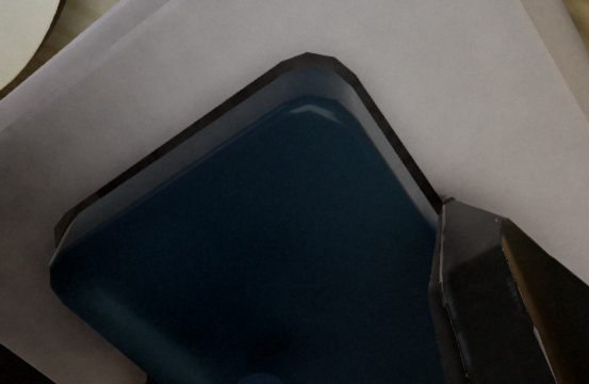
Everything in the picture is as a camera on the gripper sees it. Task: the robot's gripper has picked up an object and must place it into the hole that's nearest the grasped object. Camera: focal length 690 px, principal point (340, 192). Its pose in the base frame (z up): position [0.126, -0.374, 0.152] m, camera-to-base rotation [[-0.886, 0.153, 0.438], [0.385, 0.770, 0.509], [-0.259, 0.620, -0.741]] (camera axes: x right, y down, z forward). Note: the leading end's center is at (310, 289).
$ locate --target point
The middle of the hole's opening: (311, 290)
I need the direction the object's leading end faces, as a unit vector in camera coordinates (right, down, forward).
[-0.05, -0.51, 0.86]
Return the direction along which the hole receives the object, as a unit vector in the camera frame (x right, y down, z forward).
[-0.04, -0.54, 0.84]
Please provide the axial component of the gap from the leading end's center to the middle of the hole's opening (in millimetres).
2.6 mm
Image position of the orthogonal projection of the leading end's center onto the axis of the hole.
(311, 301)
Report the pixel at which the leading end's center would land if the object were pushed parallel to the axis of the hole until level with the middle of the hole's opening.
(310, 278)
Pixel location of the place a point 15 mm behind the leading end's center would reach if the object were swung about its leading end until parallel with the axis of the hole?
(311, 363)
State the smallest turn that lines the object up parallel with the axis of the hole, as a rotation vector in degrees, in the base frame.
[-1, 1, 0]
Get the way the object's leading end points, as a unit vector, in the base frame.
[0.34, 0.02, -0.94]
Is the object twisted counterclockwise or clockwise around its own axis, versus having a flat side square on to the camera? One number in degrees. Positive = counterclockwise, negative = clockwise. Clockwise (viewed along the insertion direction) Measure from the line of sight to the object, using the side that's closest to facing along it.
35
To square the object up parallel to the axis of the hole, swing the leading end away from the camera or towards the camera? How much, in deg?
Towards, 1°
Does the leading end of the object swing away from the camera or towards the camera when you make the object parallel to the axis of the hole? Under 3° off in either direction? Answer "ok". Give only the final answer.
ok
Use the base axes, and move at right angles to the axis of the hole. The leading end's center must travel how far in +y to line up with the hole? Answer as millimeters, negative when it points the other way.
2.2
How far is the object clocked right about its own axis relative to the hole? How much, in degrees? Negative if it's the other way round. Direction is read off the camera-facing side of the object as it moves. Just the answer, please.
1
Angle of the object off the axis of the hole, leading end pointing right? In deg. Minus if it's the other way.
0
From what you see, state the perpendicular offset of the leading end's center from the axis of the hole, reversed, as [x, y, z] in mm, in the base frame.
[0.8, 2.2, 0.3]
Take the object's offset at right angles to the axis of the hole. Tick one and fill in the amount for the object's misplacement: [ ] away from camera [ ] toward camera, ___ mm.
Toward camera, 2.4 mm
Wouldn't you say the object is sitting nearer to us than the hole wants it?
Yes
